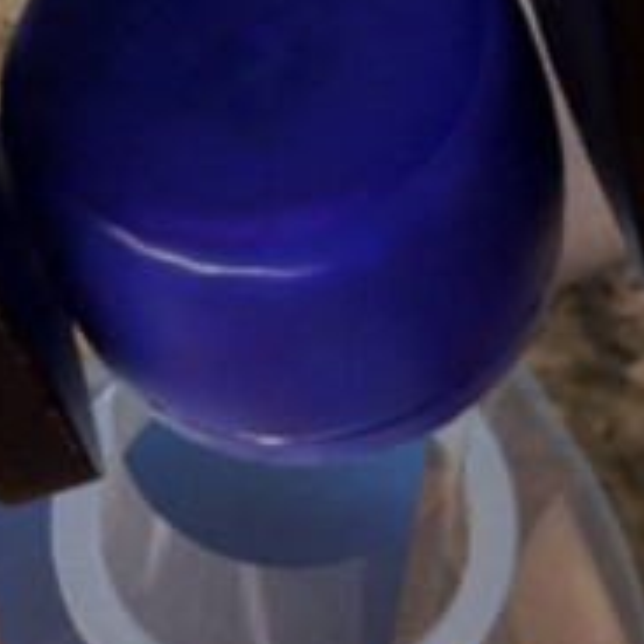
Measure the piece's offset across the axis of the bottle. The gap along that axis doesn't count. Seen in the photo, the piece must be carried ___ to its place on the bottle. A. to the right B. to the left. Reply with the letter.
B
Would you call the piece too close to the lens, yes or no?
No
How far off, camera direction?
7.2 mm too far from the camera.
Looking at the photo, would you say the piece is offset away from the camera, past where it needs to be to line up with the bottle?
Yes
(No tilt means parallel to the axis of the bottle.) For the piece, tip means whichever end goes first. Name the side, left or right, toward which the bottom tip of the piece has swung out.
right
